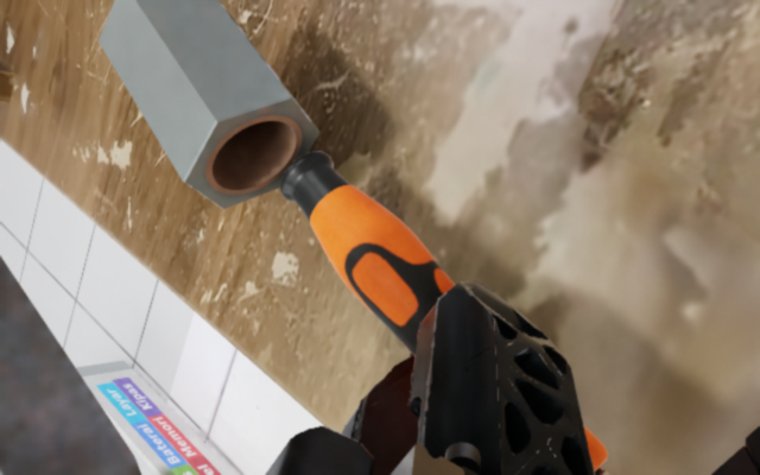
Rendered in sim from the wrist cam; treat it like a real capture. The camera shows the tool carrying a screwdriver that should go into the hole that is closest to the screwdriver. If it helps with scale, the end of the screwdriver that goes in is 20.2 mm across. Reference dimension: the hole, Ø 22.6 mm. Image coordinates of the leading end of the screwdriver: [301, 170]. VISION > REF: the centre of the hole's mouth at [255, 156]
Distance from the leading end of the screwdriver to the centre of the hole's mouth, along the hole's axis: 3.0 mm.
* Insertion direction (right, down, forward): [-0.54, -0.73, 0.42]
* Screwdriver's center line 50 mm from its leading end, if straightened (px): [409, 321]
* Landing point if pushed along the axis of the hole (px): [296, 163]
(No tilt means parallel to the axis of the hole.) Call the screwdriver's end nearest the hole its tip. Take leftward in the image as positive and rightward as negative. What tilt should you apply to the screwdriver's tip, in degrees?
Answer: -5.1°
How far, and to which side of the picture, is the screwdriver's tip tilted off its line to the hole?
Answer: 5.1° to the left
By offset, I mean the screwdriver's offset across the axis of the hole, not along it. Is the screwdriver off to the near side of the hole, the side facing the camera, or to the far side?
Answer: far
